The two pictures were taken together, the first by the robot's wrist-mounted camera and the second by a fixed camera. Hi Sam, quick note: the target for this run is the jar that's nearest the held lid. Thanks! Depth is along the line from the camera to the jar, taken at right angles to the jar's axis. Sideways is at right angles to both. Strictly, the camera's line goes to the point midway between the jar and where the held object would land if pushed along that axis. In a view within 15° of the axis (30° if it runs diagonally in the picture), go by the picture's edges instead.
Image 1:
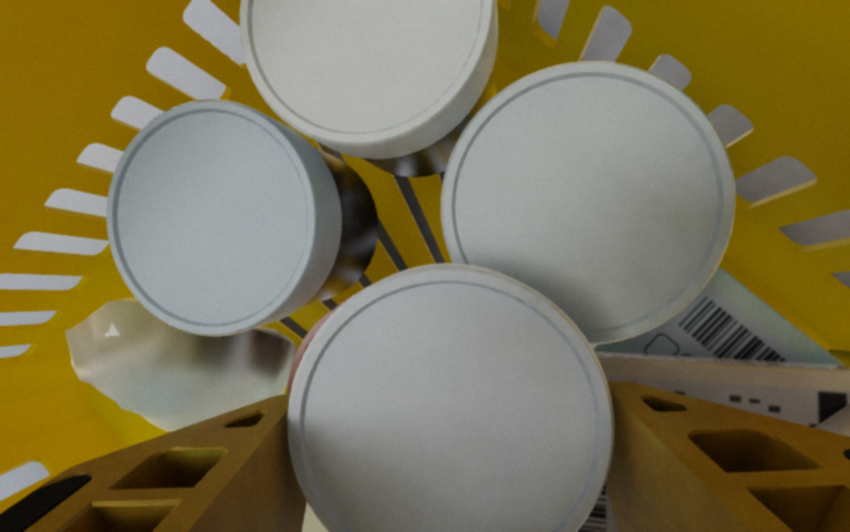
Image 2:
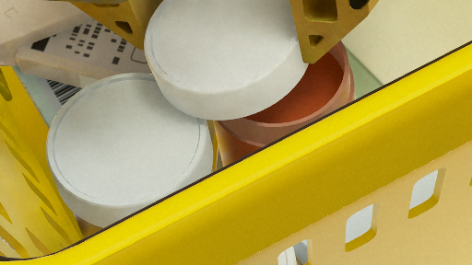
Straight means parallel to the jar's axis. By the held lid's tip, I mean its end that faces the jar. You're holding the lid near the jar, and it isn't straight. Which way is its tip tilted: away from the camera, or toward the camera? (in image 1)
away
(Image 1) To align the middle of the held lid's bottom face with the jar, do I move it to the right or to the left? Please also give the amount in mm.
9.9 mm left
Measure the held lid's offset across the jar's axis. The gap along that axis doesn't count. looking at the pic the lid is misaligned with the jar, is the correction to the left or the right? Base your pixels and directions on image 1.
to the left
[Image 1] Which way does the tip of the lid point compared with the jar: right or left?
Left
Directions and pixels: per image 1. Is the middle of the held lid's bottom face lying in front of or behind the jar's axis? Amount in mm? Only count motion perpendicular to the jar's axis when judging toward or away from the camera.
10.2 mm in front
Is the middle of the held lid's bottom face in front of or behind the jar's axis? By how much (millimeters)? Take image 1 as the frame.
10.2 mm in front
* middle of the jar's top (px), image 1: (390, 403)
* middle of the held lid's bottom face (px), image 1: (448, 401)
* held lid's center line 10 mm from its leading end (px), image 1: (448, 420)
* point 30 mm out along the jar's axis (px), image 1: (341, 468)
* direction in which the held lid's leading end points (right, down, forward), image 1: [0.05, -0.04, 1.00]
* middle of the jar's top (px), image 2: (277, 68)
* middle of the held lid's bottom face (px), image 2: (233, 55)
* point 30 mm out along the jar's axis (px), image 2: (269, 12)
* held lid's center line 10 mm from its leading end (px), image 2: (226, 36)
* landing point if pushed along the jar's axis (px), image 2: (236, 69)
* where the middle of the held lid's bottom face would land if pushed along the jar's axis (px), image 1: (452, 389)
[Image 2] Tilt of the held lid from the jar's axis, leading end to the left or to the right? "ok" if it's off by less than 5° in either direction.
right
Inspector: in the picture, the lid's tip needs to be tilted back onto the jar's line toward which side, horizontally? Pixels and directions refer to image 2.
Left
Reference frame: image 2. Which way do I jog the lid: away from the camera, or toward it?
toward
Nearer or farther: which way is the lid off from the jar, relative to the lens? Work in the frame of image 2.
Farther
